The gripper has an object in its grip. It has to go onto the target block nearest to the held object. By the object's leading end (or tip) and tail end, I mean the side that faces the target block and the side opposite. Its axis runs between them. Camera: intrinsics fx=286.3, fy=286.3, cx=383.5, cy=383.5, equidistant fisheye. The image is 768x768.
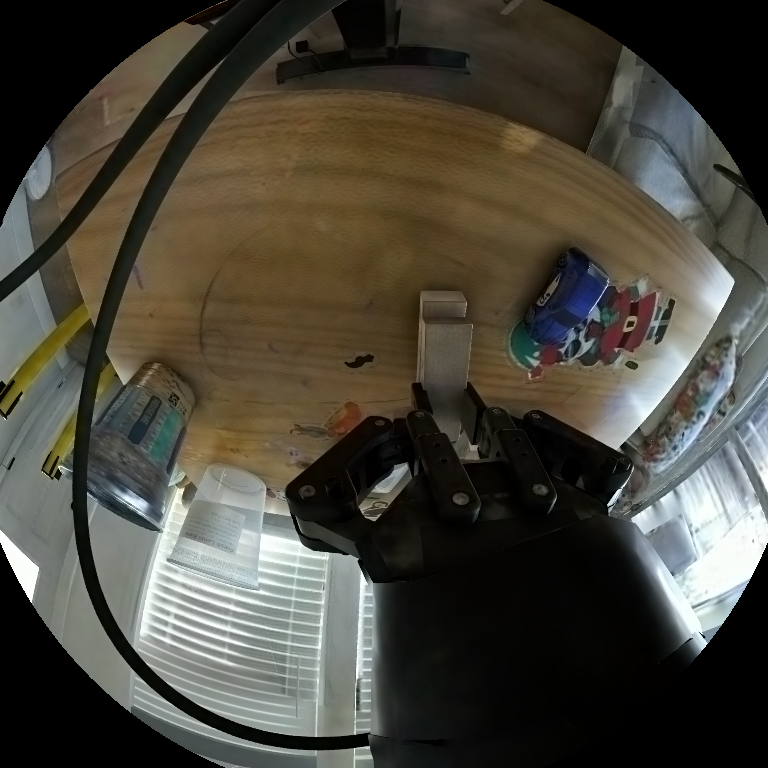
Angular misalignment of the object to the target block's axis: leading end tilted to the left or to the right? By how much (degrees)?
Left, 5°
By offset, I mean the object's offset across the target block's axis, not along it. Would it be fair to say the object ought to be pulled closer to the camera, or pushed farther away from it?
pulled
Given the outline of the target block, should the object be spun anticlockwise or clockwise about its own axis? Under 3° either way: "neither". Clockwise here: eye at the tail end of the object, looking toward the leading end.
neither
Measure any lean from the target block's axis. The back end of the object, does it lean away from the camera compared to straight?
No
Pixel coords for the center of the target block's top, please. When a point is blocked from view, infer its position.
[439, 356]
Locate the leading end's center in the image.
[440, 377]
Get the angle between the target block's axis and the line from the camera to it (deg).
39°
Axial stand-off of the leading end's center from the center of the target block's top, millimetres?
12.9 mm
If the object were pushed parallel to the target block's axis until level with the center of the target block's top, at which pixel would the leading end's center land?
[437, 363]
